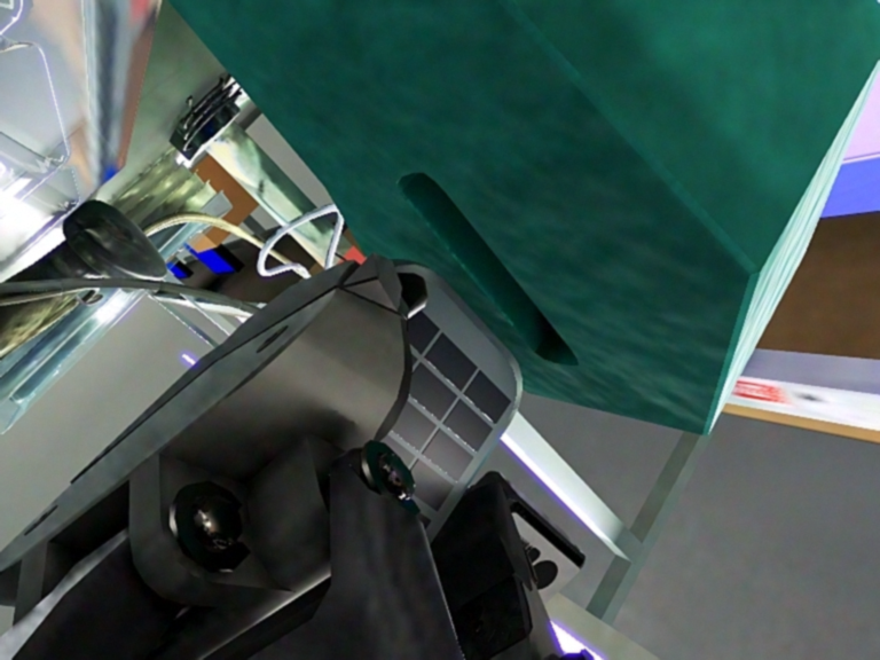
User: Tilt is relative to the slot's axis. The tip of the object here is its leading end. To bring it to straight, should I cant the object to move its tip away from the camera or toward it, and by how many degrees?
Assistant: Tip away from the camera, 4°
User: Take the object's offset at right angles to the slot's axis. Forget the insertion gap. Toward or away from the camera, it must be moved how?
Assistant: Toward the camera
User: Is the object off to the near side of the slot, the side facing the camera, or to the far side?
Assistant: far
